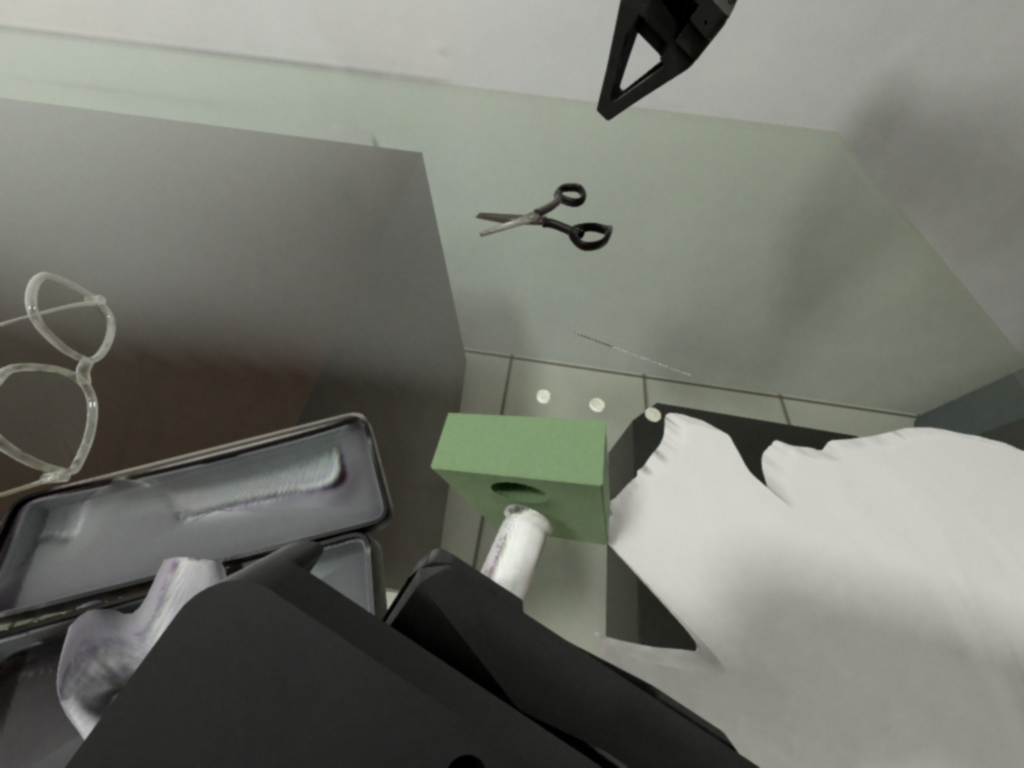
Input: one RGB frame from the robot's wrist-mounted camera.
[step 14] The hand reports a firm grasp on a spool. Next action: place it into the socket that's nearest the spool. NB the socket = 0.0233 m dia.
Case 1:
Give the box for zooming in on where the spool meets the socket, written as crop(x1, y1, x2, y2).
crop(440, 440, 620, 620)
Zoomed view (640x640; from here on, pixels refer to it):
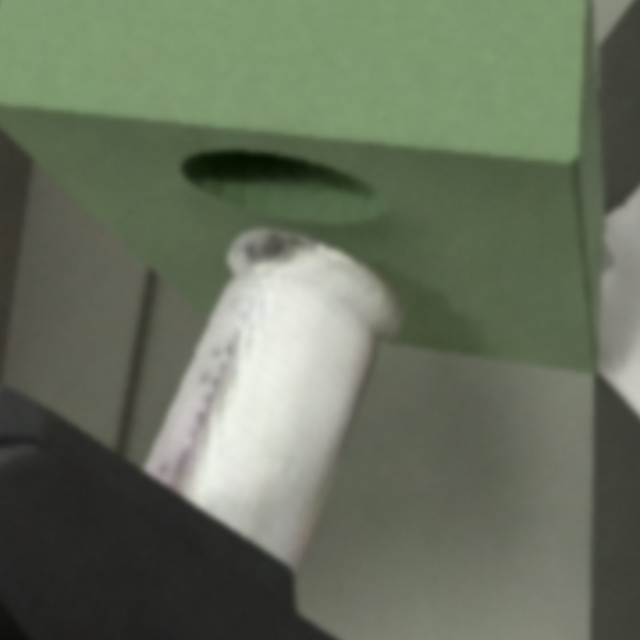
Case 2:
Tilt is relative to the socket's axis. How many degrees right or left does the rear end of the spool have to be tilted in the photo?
12.5° right.
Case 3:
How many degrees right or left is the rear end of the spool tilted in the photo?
12.5° left.
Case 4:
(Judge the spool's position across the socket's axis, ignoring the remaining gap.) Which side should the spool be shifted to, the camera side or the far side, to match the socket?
The camera side, 14.3 mm.
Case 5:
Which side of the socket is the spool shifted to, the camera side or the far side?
The far side, 14.3 mm.
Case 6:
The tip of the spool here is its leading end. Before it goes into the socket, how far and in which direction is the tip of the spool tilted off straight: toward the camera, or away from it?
3.3° away from the camera
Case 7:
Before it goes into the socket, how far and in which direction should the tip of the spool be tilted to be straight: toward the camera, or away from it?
3.3° toward the camera
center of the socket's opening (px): [282, 188]
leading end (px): [320, 272]
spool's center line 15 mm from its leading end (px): [271, 397]
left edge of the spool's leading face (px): [237, 235]
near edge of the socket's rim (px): [286, 155]
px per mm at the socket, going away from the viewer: 2.6
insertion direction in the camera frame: [0.19, -0.82, 0.54]
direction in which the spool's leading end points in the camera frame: [0.40, -0.73, 0.55]
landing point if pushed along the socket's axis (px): [326, 232]
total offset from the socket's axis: 15.5 mm
